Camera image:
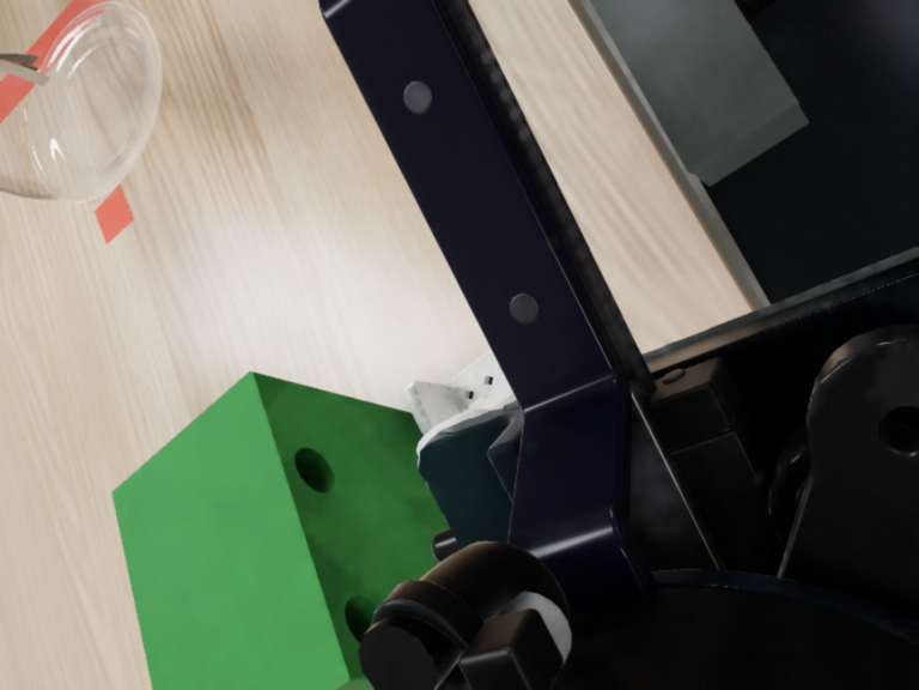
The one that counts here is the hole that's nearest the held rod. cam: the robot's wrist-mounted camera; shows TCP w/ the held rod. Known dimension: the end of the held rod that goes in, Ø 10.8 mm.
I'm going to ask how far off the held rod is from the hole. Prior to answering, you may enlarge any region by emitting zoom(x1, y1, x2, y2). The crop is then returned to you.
zoom(250, 490, 450, 690)
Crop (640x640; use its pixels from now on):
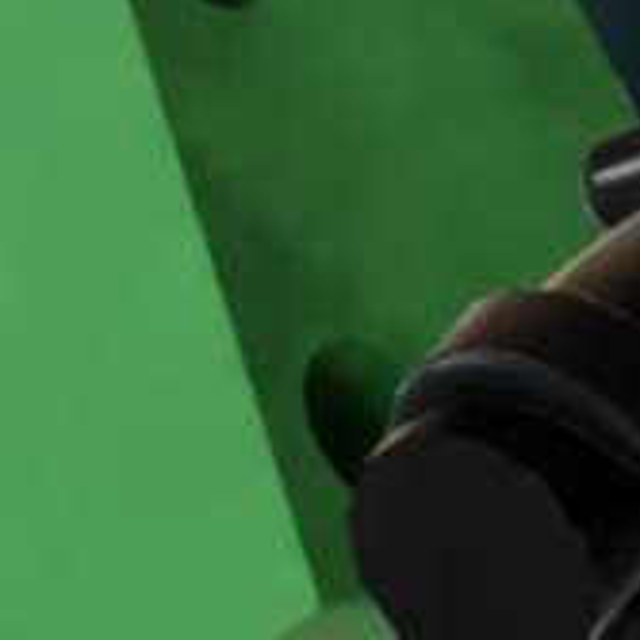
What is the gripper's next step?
Tilt the held rod's back end 13° up in the image, pivoting on its leading end. Shift the held rod 4.5 mm down in the image and 1.9 mm farther from the camera. Then slide it straight in.
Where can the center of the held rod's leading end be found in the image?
(596, 194)
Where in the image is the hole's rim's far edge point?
(417, 391)
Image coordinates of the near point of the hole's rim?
(324, 456)
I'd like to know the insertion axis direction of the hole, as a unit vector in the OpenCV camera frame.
[-0.73, 0.57, 0.38]
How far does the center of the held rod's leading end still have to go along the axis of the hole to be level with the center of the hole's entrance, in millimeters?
27.1 mm
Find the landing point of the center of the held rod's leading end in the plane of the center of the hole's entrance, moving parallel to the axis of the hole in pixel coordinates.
(326, 378)
